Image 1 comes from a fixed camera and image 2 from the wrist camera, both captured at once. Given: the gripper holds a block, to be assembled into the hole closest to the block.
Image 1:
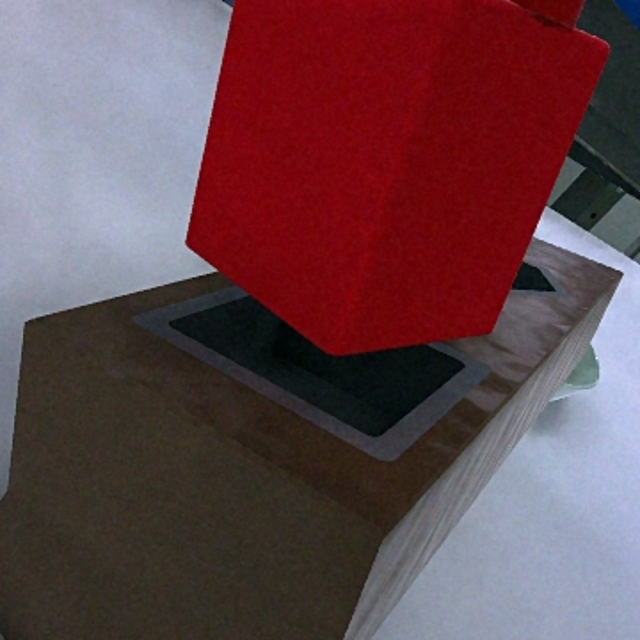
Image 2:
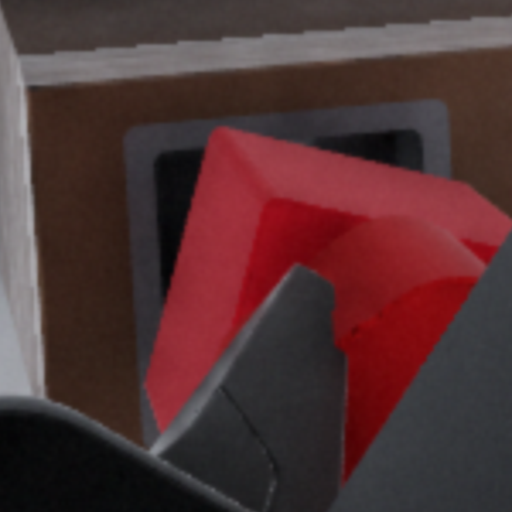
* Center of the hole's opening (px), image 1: (327, 345)

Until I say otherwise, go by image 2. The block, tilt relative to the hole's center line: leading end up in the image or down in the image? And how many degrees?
0°

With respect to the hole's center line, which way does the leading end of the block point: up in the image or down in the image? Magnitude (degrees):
0°
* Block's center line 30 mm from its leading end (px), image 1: (413, 52)
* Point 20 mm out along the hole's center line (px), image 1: (370, 205)
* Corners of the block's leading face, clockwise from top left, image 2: (211, 123), (473, 184), (404, 446), (141, 393)

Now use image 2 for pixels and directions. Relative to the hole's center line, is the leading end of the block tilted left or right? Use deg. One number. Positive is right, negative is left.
0

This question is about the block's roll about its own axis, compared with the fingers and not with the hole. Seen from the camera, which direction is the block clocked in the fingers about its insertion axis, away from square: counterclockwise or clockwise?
counterclockwise

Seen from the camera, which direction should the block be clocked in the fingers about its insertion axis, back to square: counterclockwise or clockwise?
clockwise
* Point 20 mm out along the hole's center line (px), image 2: (330, 322)

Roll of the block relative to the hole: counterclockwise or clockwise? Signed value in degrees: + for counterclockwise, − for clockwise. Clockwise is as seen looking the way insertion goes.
-18

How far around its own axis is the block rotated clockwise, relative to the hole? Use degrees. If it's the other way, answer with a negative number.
18
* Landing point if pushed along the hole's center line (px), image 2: (296, 269)
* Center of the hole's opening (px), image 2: (296, 274)
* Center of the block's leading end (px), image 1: (339, 289)
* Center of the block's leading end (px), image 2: (309, 287)
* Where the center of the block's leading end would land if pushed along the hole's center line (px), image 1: (323, 343)
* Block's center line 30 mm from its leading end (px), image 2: (368, 369)

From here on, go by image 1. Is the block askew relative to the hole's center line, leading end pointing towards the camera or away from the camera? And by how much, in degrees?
0°

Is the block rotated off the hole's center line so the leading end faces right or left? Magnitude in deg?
0°
